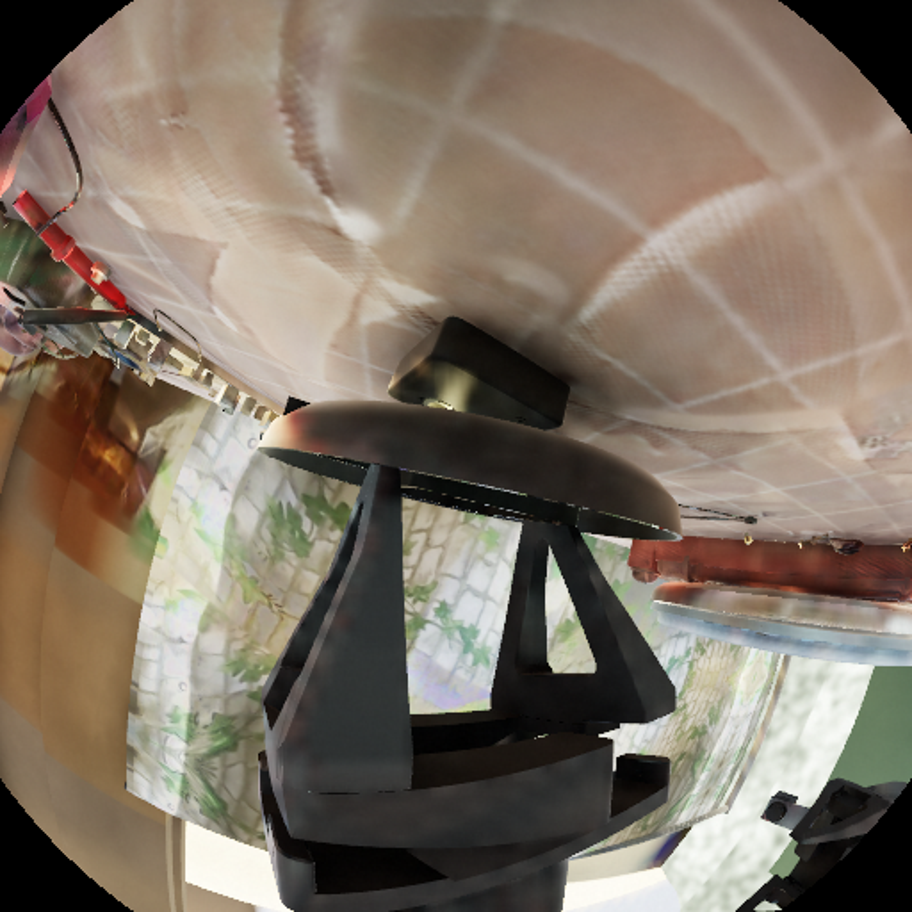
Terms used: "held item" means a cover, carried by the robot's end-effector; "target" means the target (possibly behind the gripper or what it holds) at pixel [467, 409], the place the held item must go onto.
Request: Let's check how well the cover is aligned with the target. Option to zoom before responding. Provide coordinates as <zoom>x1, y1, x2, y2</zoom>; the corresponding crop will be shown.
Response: <zoom>240, 170, 800, 730</zoom>
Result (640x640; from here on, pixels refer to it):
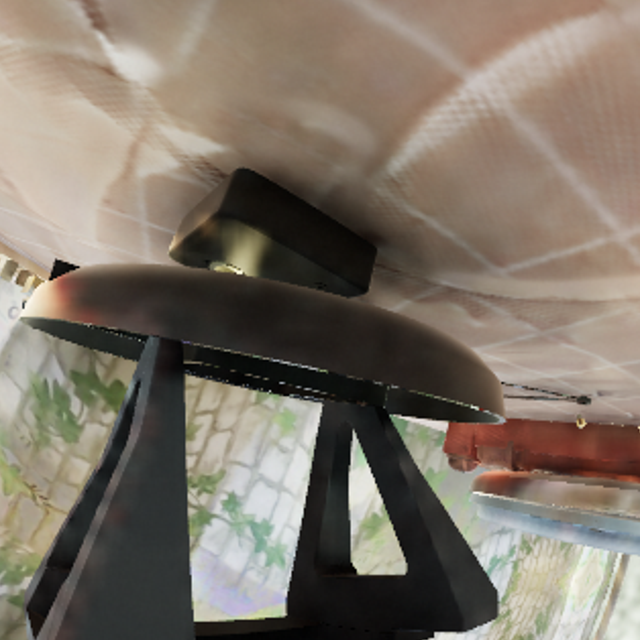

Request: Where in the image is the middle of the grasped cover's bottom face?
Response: (261, 333)

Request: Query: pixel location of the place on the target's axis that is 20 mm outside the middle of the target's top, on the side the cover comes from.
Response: (237, 339)

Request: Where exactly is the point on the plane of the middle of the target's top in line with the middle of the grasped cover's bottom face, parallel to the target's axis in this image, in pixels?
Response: (277, 282)

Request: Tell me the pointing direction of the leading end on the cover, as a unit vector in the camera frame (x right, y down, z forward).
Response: [0.21, -0.96, 0.17]

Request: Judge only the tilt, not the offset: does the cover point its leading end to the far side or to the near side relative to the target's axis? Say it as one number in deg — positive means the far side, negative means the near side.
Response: -4

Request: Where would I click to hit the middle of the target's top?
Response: (259, 273)

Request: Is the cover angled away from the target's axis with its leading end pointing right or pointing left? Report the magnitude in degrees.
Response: 6° left

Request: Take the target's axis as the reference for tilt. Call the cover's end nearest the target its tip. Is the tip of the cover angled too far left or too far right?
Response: Too far left
